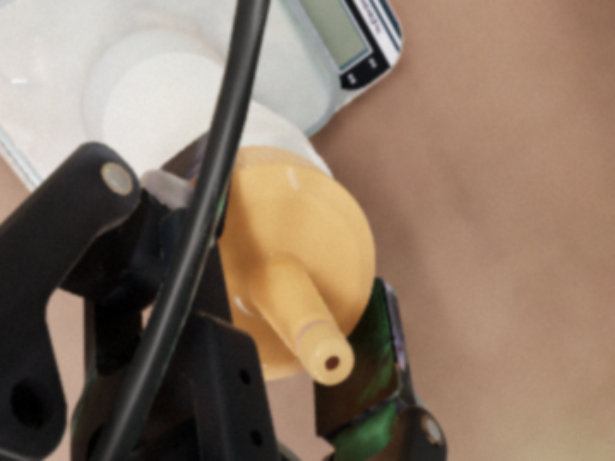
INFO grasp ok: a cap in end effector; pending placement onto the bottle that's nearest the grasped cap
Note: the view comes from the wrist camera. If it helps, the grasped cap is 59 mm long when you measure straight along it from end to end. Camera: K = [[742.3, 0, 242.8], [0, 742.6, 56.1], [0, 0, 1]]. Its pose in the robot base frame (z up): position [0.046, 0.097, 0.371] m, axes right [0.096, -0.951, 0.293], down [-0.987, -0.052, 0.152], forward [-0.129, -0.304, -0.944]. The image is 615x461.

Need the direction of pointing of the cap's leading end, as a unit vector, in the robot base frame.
[-0.04, -0.07, -1.00]
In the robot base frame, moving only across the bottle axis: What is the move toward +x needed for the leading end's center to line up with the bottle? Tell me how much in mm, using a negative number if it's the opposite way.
4.1
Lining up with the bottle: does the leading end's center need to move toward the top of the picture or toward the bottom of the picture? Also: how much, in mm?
up, 3.6 mm
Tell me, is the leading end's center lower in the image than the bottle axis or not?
yes
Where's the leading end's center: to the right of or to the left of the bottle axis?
left
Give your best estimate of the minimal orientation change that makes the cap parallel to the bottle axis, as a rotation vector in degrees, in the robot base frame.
[4, -2, 0]
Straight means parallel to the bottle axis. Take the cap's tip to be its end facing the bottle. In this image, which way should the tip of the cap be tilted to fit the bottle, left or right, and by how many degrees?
Left, 4 degrees
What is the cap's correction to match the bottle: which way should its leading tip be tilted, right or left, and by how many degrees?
Left, 4 degrees
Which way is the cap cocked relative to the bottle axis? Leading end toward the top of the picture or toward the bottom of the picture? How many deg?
down, 3°
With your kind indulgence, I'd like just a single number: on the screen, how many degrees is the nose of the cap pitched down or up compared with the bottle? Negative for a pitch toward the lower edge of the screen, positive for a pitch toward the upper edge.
-3°
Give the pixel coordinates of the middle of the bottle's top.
[243, 202]
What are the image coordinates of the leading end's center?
[252, 247]
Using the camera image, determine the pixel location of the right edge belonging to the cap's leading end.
[349, 237]
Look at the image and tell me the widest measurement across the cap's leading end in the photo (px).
210 px
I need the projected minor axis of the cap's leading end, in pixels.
191 px
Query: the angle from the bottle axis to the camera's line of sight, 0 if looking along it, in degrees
26°
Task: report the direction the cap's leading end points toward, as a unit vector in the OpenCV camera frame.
[-0.23, -0.11, 0.97]
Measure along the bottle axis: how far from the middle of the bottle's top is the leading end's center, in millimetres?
22.4 mm
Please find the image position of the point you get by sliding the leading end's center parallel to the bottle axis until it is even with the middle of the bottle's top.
[228, 216]
